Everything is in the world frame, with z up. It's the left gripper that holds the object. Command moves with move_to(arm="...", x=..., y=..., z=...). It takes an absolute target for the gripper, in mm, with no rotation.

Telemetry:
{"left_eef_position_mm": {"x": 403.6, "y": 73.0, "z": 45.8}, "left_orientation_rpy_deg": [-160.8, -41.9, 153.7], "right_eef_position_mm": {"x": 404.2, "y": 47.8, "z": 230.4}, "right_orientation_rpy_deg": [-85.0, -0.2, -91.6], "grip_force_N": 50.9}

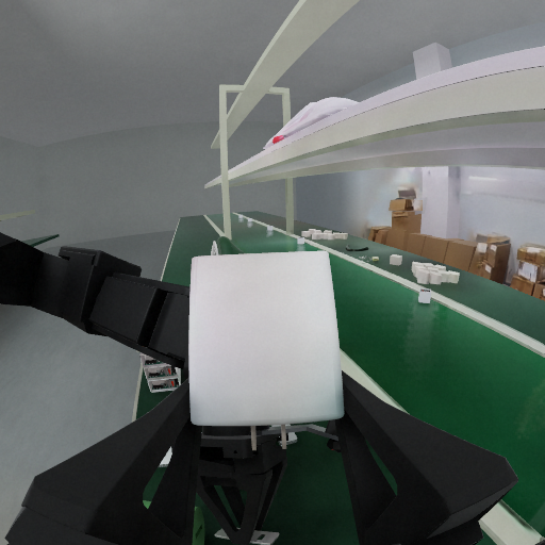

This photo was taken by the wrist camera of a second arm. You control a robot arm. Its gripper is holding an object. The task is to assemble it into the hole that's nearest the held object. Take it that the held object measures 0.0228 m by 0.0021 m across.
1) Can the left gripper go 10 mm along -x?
move_to(arm="left", x=393.6, y=73.0, z=45.8)
